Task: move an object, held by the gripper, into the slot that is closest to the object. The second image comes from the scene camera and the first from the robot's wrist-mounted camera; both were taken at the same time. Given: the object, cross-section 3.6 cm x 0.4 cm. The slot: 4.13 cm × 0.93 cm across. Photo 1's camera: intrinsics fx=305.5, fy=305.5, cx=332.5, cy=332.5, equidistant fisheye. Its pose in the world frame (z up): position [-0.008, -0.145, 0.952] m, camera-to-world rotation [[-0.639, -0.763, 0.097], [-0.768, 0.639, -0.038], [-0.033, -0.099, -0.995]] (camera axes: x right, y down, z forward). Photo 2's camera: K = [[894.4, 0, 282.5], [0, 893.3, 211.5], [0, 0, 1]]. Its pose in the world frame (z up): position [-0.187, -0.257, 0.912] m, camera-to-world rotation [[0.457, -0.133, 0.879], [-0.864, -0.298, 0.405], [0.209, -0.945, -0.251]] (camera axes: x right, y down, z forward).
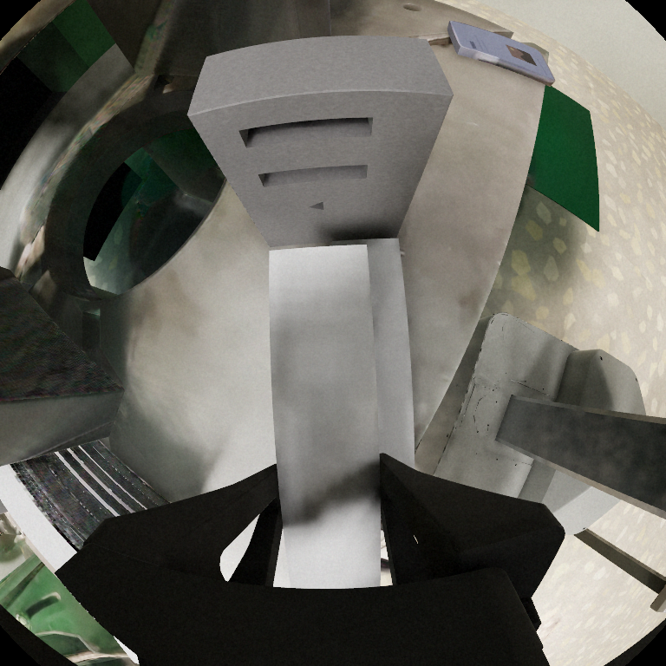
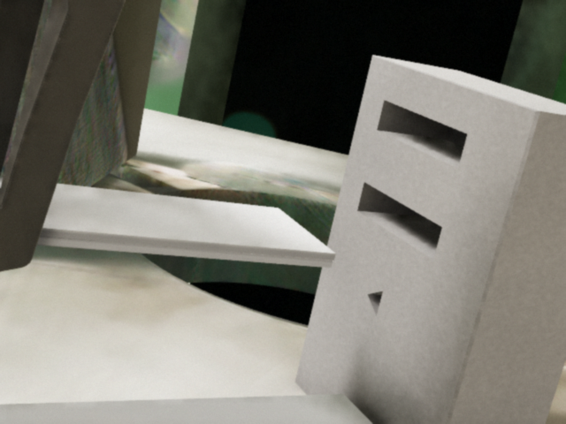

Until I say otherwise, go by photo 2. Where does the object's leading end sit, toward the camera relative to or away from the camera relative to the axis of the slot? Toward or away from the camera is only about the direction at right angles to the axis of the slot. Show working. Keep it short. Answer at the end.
Photo 2: leading end at [303, 236], slot at [396, 218]
Photo 1: leading end at [318, 248], slot at [313, 174]
Let g be the gap along the axis, d the offset away from photo 2's camera, and s the offset downward in photo 2
s ≈ 6.9 mm
In photo 2 it looks 24.8 mm out along the axis: 0.82 g + 0.58 d - 0.01 s = 24.8
In photo 1 it looks 0.4 mm across the axis (right is positive): -0.93 d + 0.36 s = 0.4
Solving: g = 28.7 mm, d = 2.2 mm
Final answer: away

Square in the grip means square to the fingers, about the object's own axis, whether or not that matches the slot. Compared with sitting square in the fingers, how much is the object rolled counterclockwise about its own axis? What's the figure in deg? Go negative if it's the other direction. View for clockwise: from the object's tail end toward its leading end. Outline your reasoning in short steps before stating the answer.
Across its leading end, its midline runs from [301, 242] to [305, 229]
Square in the fingers, that would run from [301, 243] to [305, 229]
So it's rolled about 1° clockwise
Final answer: -1

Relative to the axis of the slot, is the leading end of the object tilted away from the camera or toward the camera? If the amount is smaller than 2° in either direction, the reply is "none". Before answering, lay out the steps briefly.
Leading end at [303, 236]
50 mm back along its center line: [128, 219]
If it were straight, that would be at [128, 224]
The difference has a component of 0.1 px away from the camera
At about 1.28 px/mm, that's 0.1 / 1.28 = 0.1 mm
Its tail end leans asin(0.1 / 50) = 0° that way
Final answer: none

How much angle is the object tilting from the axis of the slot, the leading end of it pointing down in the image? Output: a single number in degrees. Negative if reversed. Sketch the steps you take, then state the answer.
Leading end at [303, 236]
50 mm back along its center line: [128, 219]
If it were straight, that would be at [128, 224]
The difference has a component of 5.3 px up in the image
At about 4.03 px/mm, that's 5.3 / 4.03 = 1.3 mm
Its tail end leans asin(1.3 / 50) = 1° that way, so its leading end points down in the image
Final answer: 1
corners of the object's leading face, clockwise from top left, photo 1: [269, 250], [366, 244], [365, 248], [271, 254]
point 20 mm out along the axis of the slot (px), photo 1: [315, 219]
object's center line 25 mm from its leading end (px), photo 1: [320, 314]
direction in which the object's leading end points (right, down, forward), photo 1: [-0.05, -0.99, 0.12]
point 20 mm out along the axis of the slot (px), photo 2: [337, 213]
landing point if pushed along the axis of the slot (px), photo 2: [390, 241]
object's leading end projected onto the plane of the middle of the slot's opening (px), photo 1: [314, 184]
